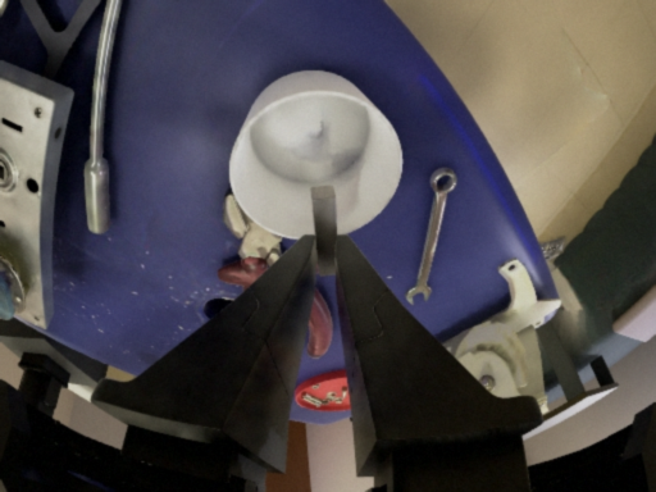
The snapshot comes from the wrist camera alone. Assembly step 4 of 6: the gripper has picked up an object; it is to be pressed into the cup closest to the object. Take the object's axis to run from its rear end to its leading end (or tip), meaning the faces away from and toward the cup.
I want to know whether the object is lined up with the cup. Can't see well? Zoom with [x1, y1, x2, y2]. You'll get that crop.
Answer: [150, 30, 460, 340]
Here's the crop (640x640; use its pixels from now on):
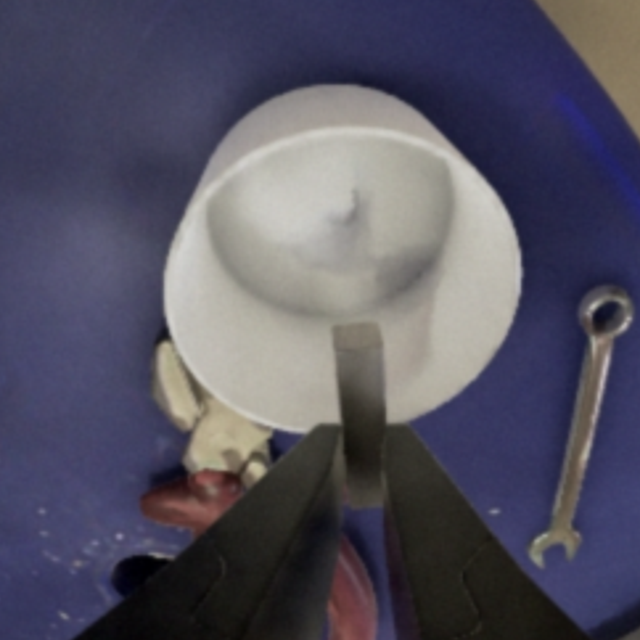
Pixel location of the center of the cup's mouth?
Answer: [345, 302]
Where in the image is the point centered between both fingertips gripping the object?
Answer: [369, 439]
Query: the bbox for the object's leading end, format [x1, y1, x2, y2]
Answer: [330, 319, 384, 482]
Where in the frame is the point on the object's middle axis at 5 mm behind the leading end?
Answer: [363, 428]
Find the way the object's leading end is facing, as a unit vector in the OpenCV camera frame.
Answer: [-0.11, -0.67, 0.73]
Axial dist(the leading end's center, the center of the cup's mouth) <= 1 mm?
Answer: no
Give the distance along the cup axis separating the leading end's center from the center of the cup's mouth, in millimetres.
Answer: 24 mm
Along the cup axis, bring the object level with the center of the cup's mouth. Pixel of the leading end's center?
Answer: [348, 326]
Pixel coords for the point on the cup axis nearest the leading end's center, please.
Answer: [357, 382]
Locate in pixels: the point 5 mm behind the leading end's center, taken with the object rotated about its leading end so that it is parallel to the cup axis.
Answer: [363, 429]
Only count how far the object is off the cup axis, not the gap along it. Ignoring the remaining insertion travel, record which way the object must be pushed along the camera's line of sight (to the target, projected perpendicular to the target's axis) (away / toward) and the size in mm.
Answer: Toward, 5 mm
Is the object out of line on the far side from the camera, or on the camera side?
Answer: On the far side from the camera, 5 mm.
